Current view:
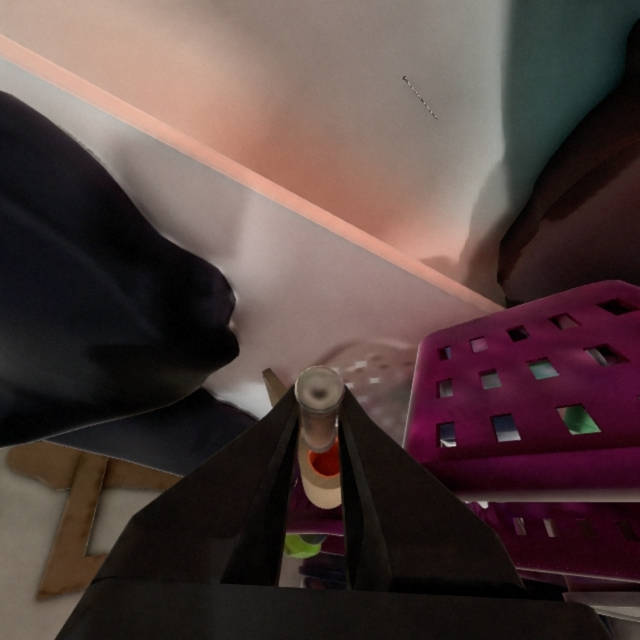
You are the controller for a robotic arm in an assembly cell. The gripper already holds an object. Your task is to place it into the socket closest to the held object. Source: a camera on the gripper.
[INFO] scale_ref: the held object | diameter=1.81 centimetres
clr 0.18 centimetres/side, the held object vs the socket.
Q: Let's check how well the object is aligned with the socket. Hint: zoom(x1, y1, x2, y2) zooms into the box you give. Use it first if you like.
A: zoom(210, 320, 370, 480)
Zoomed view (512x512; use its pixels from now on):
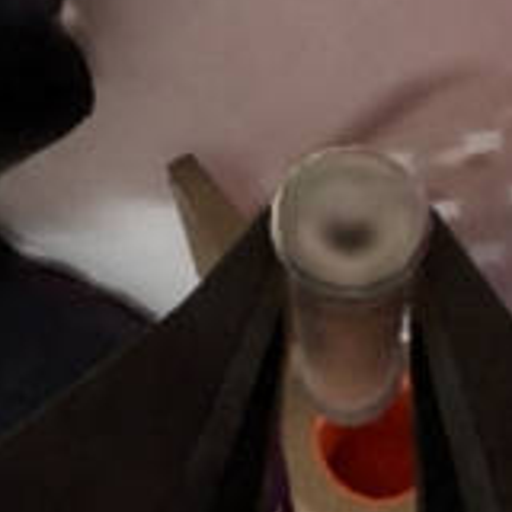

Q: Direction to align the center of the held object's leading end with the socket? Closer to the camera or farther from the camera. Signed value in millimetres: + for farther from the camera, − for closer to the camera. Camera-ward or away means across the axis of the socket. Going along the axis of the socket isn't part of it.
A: -3

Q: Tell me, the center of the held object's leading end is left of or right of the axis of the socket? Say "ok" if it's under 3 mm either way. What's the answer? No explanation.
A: left

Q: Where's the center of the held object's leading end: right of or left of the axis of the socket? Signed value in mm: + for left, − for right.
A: 5

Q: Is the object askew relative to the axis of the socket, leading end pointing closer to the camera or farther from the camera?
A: farther

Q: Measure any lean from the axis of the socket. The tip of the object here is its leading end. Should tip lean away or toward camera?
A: toward
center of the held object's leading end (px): [348, 364]
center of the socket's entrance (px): [378, 430]
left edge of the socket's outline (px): [317, 428]
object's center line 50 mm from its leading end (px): [350, 223]
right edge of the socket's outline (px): [438, 432]
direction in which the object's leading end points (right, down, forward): [-0.01, 0.67, 0.74]
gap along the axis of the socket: 23 mm
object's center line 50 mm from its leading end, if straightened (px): [345, 197]
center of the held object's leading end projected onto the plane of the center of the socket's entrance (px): [349, 414]
